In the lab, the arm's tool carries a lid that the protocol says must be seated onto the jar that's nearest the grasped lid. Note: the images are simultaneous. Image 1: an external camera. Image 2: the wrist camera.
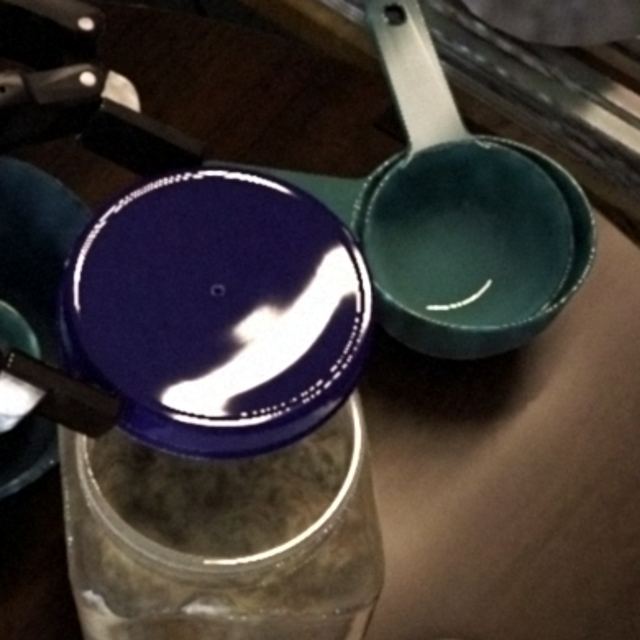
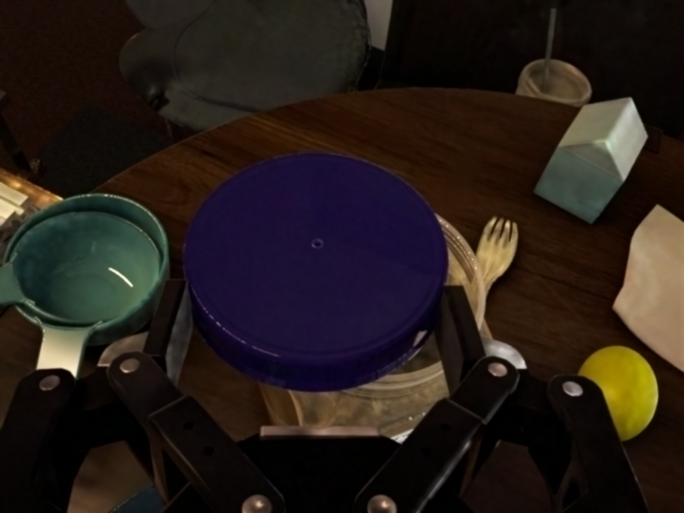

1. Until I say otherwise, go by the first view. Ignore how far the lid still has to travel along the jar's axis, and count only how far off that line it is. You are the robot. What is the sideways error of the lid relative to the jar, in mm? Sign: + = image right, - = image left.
-3.1 mm
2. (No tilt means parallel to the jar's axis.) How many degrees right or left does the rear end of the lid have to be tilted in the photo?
5° left.
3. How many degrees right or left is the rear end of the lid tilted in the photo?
5° right.
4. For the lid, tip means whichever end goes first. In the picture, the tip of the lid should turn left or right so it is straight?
right
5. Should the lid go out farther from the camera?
No
